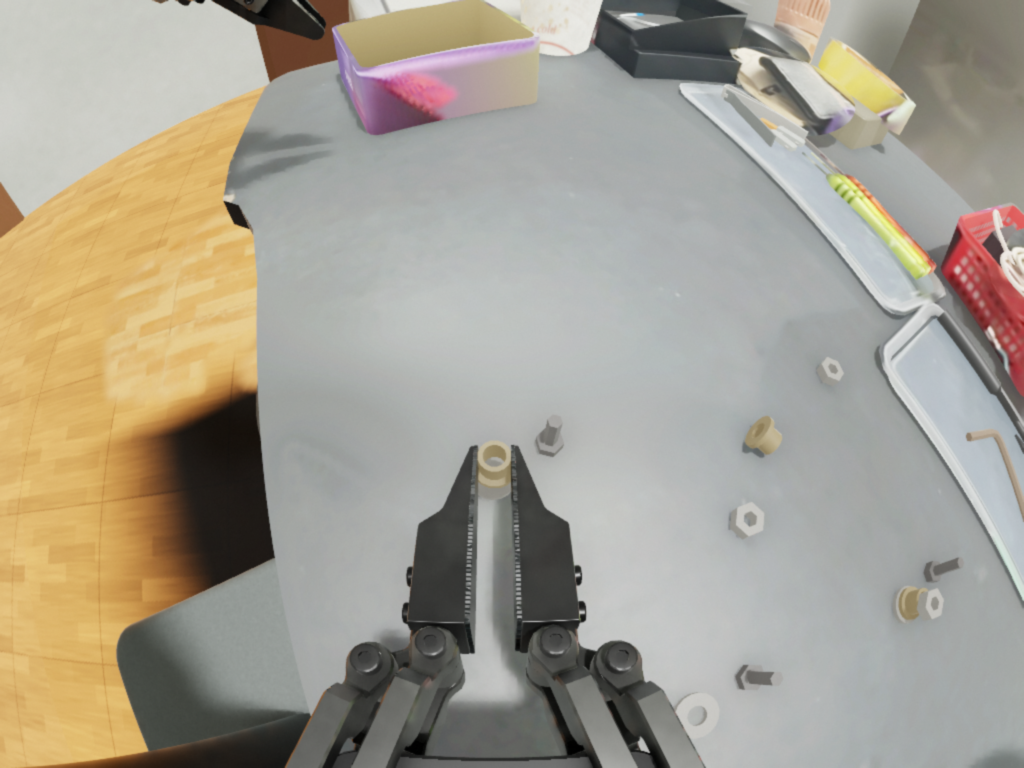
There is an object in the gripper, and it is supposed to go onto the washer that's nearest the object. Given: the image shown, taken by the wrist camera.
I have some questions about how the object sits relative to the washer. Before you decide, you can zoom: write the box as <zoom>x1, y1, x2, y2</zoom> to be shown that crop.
<zoom>450, 440, 560, 550</zoom>
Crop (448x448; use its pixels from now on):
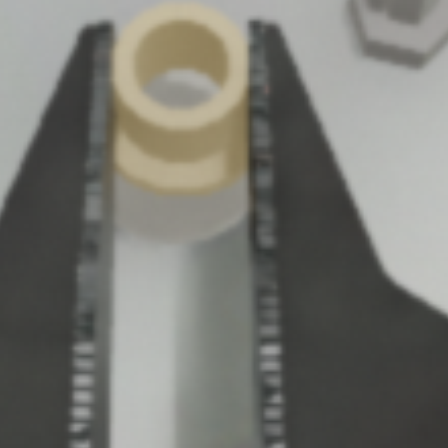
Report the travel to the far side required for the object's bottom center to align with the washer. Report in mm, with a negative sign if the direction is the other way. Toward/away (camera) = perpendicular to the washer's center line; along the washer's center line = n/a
2
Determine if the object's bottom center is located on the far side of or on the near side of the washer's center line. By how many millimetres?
near side, 2 mm
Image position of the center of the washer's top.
(174,145)
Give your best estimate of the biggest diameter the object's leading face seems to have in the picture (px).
185 px
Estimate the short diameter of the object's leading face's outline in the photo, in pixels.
168 px
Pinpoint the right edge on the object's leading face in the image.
(274,110)
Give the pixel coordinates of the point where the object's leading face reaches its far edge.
(181,27)
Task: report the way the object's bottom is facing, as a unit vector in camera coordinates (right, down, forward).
[-0.03, 0.53, 0.85]
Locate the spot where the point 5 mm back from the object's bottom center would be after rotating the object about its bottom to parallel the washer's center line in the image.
(181,87)
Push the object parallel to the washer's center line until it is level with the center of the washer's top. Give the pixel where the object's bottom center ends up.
(181,170)
